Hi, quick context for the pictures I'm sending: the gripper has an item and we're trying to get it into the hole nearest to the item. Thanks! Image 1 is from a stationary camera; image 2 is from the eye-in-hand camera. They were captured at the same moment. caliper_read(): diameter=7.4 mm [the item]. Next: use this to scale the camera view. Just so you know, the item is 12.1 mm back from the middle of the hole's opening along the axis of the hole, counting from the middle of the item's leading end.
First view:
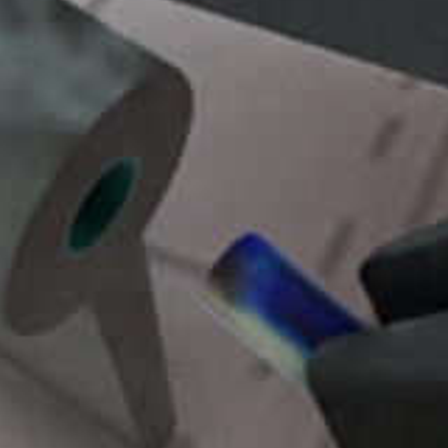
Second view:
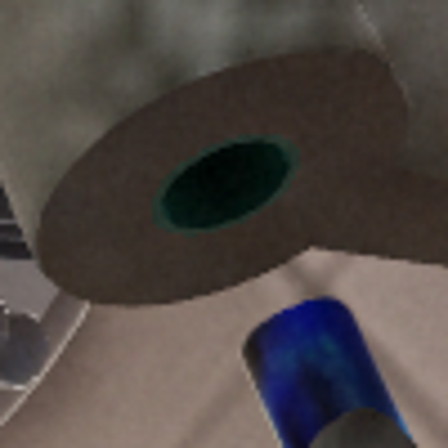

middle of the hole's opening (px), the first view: [101, 205]
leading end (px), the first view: [223, 263]
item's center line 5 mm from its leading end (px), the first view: [269, 301]
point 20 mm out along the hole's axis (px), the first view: [295, 331]
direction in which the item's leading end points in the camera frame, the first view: [-0.74, -0.62, 0.27]
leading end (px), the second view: [290, 323]
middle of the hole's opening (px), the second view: [226, 185]
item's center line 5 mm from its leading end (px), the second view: [323, 393]
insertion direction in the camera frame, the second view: [-0.38, -0.75, 0.54]
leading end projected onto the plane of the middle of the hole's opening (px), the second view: [218, 171]
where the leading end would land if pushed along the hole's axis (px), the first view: [106, 188]
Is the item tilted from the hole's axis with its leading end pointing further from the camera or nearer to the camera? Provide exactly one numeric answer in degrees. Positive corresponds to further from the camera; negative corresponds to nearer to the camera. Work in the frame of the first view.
-5
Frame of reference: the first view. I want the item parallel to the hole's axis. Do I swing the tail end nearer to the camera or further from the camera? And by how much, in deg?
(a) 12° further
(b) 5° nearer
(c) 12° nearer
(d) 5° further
b
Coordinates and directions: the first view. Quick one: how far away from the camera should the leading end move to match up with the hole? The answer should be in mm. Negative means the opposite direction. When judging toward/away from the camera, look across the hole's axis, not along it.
1.3
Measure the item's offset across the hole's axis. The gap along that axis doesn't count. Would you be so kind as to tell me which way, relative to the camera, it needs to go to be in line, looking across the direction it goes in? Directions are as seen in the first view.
Away from the camera
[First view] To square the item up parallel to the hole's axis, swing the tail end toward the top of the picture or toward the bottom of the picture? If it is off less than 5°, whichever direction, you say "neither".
up
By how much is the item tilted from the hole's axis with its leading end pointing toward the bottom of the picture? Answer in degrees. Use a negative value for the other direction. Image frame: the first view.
-7
